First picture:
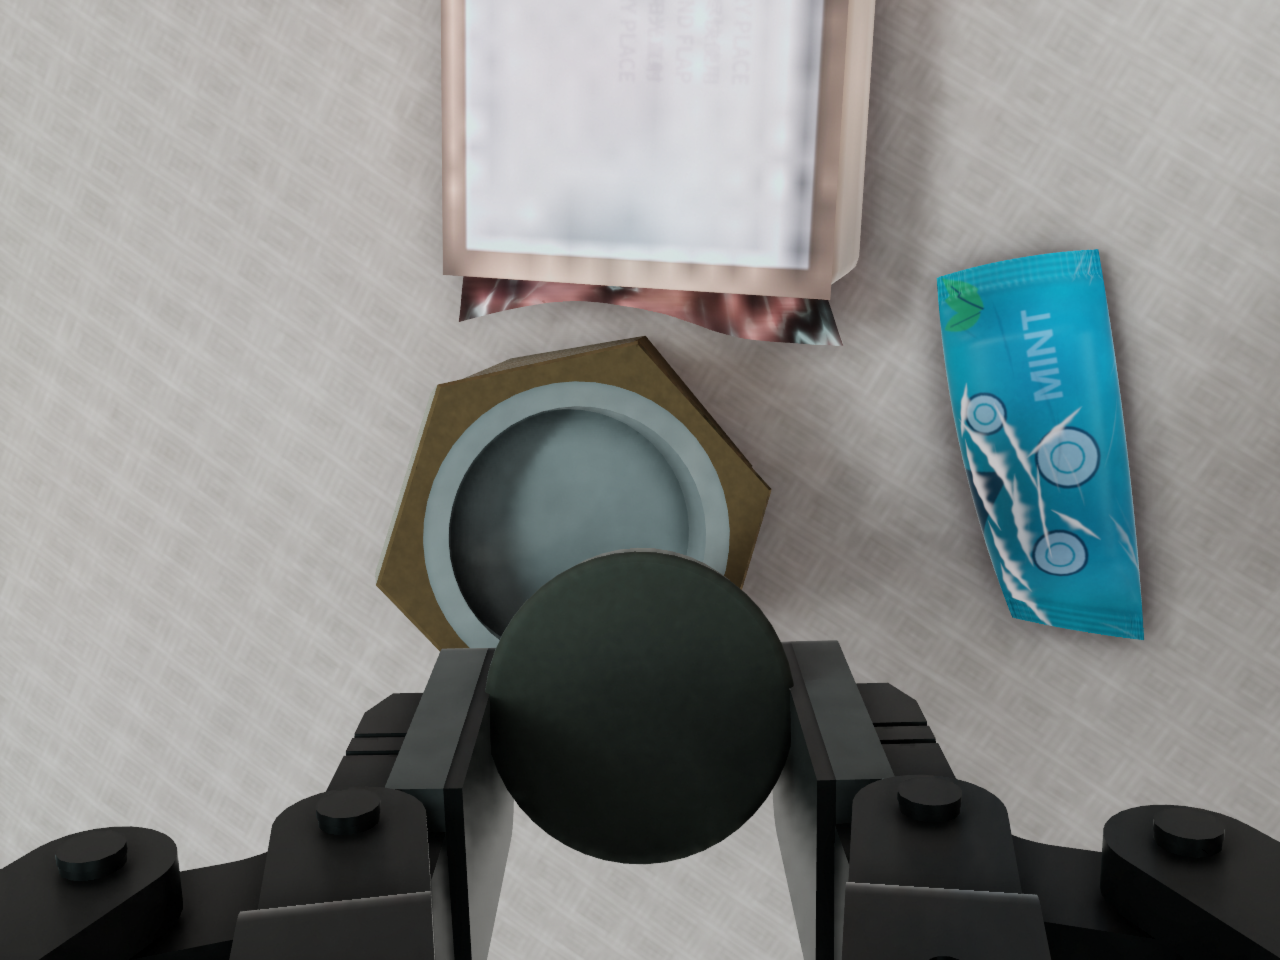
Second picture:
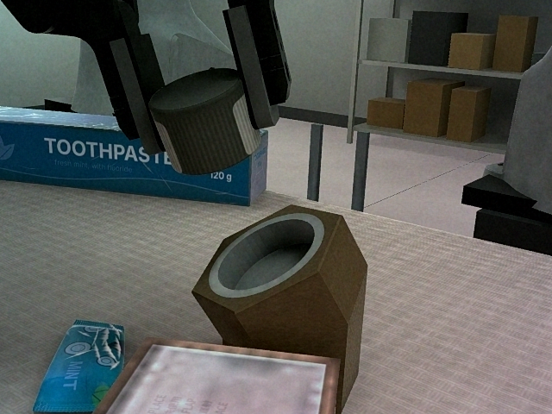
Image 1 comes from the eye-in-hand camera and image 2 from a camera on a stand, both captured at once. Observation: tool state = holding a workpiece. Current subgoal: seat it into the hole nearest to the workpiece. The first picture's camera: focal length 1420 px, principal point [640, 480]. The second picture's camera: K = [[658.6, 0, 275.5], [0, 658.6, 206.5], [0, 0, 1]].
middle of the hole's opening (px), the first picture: [579, 536]
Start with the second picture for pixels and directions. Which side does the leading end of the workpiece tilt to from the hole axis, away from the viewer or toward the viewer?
away
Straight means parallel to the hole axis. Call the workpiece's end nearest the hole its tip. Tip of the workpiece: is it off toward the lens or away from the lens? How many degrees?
Away from the lens, 6°
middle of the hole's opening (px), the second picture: [265, 252]
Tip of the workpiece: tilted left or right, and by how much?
Left by 10°
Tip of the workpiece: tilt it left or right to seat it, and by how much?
Right by 10°
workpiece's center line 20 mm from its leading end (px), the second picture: [197, 96]
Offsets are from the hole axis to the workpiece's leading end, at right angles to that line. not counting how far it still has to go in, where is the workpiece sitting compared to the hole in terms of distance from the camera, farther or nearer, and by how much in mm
farther, 14.8 mm
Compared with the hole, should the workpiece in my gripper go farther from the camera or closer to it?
It should go closer to the camera.
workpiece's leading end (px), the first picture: [641, 682]
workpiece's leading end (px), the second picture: [216, 151]
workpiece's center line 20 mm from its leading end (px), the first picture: [639, 704]
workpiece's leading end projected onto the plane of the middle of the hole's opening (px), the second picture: [263, 231]
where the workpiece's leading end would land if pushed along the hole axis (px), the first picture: [595, 645]
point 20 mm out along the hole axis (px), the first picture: [603, 544]
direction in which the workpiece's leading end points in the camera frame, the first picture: [0.01, 0.03, 1.00]
